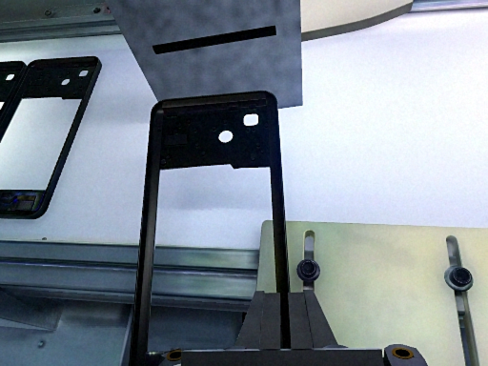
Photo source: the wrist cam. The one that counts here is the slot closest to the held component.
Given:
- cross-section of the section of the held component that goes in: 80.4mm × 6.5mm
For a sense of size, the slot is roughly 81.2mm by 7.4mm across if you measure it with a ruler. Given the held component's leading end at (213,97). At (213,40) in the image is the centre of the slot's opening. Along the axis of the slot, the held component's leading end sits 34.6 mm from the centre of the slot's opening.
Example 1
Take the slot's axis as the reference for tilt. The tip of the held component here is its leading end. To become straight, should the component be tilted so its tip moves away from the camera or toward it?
It should be tilted so its tip moves away from the camera.

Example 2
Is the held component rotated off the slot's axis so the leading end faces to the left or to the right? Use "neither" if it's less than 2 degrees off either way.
neither

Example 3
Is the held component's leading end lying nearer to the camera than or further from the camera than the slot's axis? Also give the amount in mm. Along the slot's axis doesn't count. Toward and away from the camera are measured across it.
Further, 15.6 mm

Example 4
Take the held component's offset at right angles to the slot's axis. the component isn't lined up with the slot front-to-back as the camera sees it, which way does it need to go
forward, toward the camera

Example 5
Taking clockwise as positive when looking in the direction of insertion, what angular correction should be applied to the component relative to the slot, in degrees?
-2°

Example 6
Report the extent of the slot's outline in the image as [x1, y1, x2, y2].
[151, 25, 276, 54]

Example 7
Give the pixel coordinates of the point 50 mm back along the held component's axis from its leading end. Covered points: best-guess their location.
(213,168)

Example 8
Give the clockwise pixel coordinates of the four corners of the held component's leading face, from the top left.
(158,99), (268,89), (269,95), (161,105)

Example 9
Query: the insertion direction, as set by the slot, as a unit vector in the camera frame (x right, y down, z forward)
[-0.05, -0.87, 0.50]

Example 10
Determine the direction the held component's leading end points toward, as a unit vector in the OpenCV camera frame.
[-0.02, -0.93, 0.38]

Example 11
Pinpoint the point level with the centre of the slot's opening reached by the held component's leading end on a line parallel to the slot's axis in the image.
(213,59)
